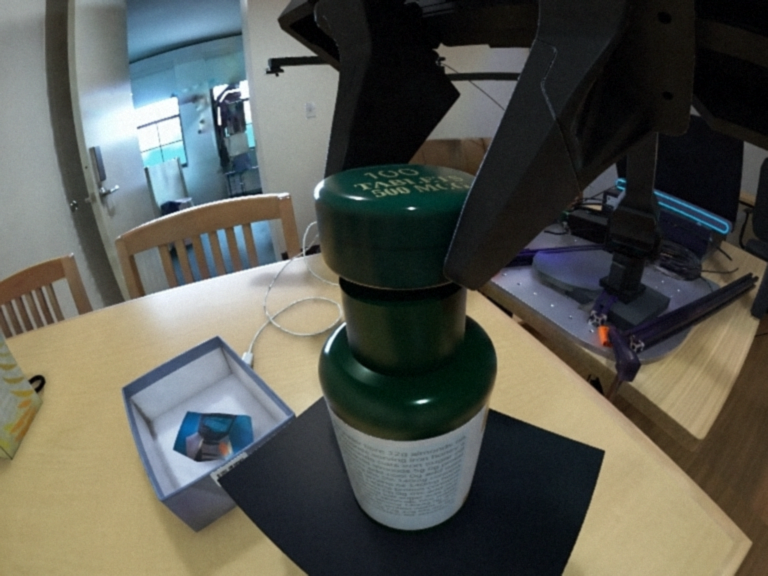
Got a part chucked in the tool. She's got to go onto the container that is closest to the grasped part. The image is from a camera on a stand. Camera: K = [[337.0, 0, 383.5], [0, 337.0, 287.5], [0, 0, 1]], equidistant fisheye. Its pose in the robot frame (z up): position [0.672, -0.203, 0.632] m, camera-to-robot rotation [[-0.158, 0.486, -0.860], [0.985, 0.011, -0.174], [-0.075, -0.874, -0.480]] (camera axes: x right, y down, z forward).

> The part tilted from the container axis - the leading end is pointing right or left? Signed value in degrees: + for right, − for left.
-2.9

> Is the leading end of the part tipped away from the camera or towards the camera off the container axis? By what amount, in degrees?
Away, 2.7 degrees

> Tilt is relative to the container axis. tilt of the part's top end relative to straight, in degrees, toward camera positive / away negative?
+2.7°

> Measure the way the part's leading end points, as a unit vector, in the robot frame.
[-0.04, -0.06, -1.00]

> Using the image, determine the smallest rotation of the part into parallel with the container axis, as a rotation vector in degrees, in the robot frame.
[3, -2, 0]

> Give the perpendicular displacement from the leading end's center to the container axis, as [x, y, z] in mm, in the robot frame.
[4.8, 0.6, 0.0]

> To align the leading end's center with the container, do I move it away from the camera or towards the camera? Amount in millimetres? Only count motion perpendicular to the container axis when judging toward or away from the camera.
Towards, 4.8 mm

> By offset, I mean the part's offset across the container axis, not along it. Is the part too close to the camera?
No.

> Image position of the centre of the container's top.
(402, 272)

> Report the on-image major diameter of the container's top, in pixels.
129 px

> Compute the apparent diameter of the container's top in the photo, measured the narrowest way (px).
58 px

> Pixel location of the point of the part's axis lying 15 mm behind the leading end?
(401, 190)

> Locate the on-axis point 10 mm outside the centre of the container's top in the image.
(400, 233)

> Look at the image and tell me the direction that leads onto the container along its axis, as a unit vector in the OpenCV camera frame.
[0.07, 0.87, 0.48]

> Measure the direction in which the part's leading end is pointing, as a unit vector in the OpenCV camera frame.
[0.03, 0.85, 0.52]

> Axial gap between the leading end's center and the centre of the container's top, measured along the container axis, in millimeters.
4.2 mm

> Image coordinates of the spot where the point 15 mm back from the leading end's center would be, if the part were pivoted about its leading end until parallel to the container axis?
(398, 189)

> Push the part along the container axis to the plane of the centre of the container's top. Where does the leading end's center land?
(402, 264)
